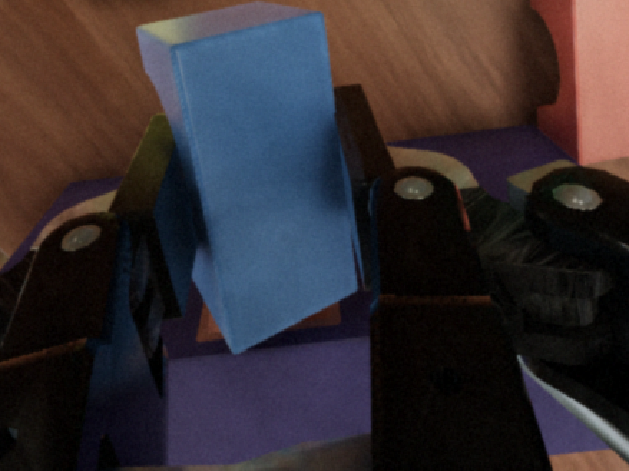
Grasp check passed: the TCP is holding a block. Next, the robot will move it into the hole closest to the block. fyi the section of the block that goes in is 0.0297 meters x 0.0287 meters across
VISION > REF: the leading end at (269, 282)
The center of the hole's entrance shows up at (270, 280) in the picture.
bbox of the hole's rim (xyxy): [206, 237, 331, 333]
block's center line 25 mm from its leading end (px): (251, 182)
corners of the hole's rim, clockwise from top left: (222, 249), (322, 237), (331, 318), (206, 333)
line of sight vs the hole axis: 51°
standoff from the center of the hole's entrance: 12.5 mm
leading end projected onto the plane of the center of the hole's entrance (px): (277, 327)

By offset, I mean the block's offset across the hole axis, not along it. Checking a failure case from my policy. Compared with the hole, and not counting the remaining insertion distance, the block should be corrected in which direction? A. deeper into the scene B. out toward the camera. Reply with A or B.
A

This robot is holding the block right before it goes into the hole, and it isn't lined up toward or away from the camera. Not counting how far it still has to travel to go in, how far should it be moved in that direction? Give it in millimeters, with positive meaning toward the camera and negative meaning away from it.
-16.0 mm

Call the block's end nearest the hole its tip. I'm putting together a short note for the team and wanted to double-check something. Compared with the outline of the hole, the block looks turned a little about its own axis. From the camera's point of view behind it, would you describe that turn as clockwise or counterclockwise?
Counterclockwise

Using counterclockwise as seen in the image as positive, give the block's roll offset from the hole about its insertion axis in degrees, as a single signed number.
27

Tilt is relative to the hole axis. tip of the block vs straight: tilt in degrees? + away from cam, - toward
-2°

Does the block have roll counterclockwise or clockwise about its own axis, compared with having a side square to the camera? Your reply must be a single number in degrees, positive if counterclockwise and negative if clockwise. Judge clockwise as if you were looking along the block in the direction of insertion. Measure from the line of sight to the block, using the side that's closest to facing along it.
18

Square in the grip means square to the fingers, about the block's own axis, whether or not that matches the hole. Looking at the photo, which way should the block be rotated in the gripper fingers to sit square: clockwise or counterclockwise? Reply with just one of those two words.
clockwise

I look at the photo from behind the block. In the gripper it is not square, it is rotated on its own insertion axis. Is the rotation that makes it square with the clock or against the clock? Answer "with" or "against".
with

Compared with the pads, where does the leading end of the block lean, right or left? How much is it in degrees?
0°
